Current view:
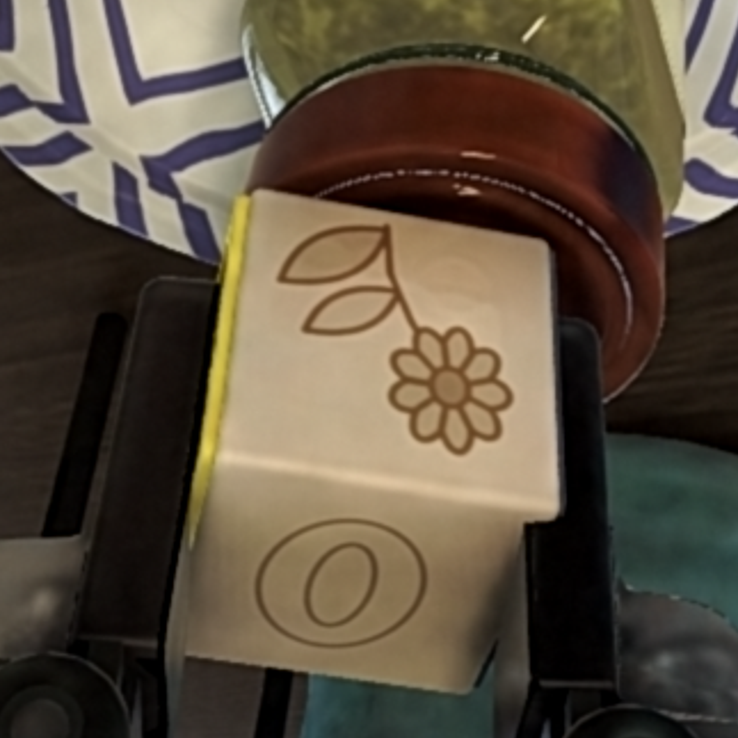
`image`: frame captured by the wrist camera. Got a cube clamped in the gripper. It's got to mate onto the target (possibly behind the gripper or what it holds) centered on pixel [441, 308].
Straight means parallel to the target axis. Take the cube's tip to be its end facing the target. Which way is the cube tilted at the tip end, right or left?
Left
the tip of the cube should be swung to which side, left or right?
right
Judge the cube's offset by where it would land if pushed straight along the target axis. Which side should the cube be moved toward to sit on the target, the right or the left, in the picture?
right
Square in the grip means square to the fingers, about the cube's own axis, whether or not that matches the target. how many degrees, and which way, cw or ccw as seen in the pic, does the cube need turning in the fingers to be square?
7° ccw
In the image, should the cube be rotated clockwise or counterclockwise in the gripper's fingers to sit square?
counterclockwise
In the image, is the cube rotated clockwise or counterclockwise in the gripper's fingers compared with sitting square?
clockwise
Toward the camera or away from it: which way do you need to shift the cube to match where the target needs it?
Away
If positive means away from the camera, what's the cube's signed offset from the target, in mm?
-2.8 mm
